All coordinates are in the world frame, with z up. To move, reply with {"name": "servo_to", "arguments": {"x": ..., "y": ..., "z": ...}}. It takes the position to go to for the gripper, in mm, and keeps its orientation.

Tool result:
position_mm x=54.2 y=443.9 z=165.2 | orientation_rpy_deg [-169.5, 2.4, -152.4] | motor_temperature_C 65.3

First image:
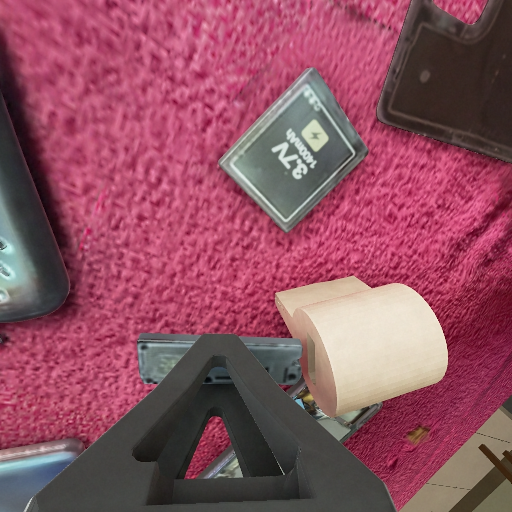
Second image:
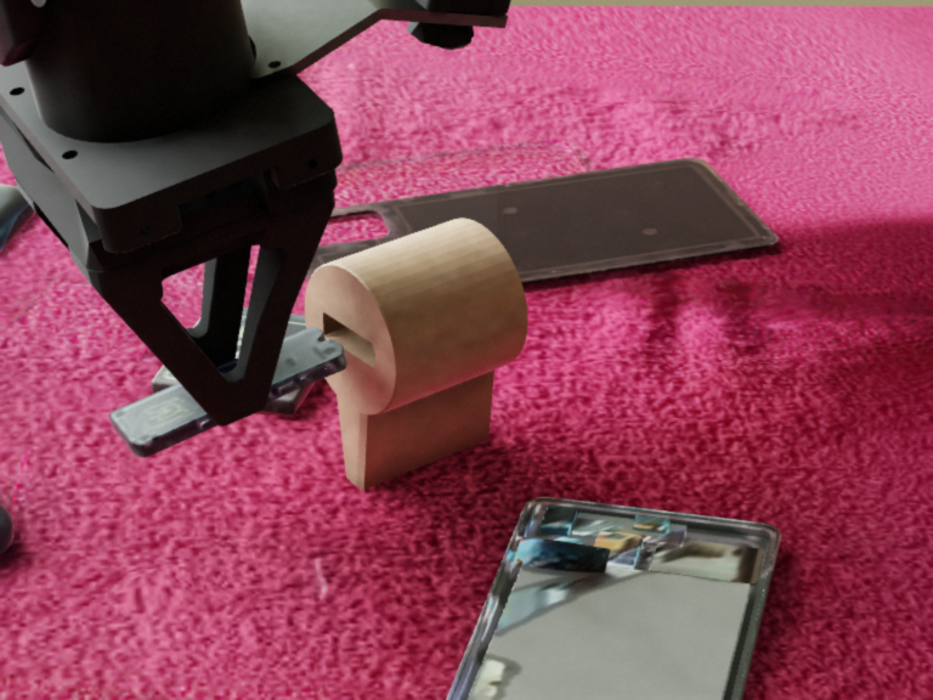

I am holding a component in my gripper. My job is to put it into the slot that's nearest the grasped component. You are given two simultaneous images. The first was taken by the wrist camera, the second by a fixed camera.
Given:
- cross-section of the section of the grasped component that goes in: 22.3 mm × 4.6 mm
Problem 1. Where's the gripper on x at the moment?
54.2
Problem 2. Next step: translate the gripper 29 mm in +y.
{"name": "servo_to", "arguments": {"x": 54.2, "y": 472.9, "z": 165.2}}
